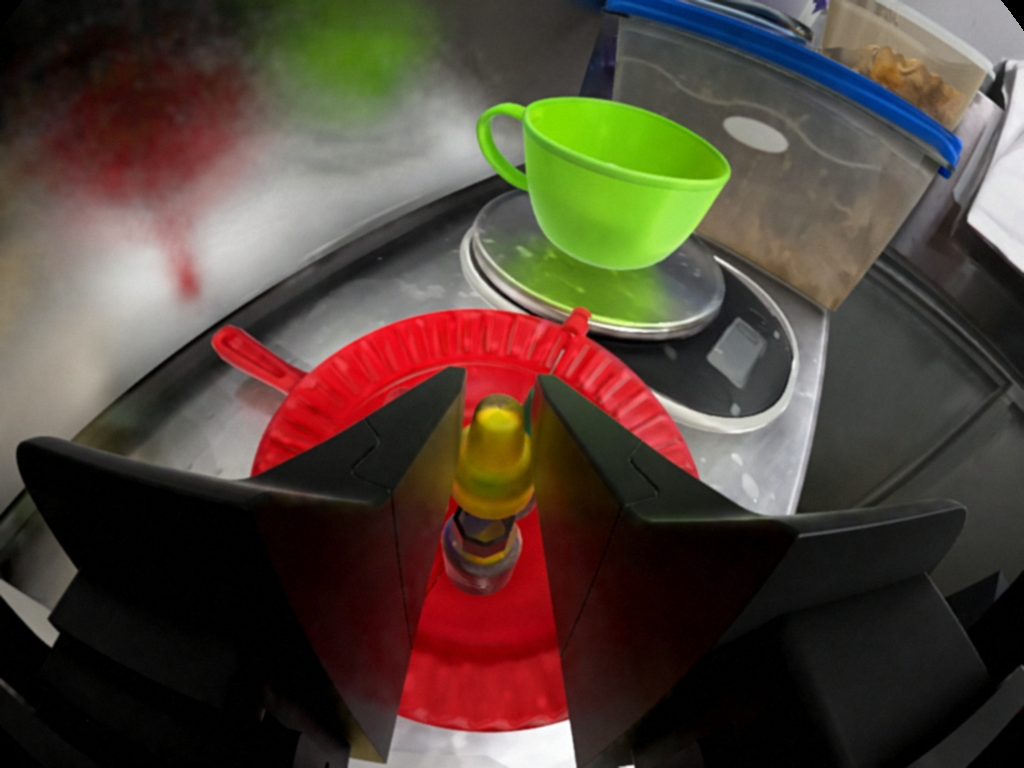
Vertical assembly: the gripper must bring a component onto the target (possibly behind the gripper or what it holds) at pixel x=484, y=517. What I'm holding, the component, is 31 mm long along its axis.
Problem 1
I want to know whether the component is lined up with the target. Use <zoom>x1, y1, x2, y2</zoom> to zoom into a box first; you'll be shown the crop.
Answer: <zoom>410, 330, 650, 570</zoom>
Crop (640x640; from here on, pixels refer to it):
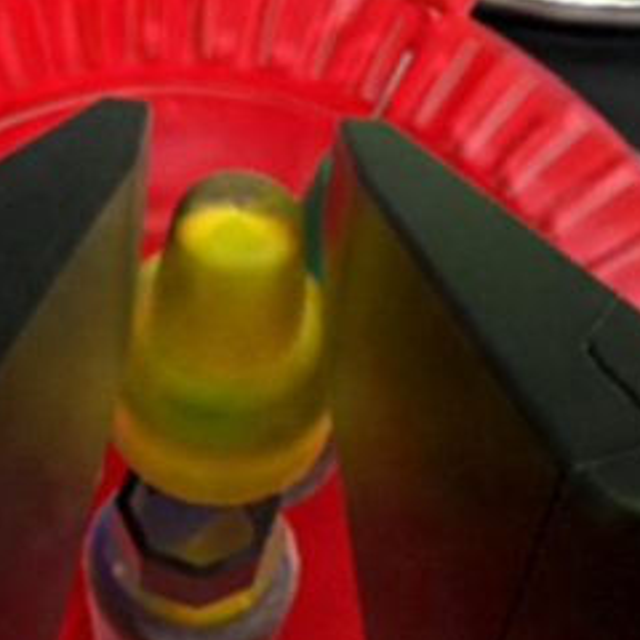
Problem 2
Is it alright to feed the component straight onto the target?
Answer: Not yet. Shift the component 5 mm to the near side. Then guide it straight on.
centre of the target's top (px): (198,500)
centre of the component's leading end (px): (215,406)
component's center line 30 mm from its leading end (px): (240,221)
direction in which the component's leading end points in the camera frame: [-0.10, 0.63, 0.77]
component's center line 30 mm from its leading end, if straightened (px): (241,224)
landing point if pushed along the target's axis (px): (209,452)
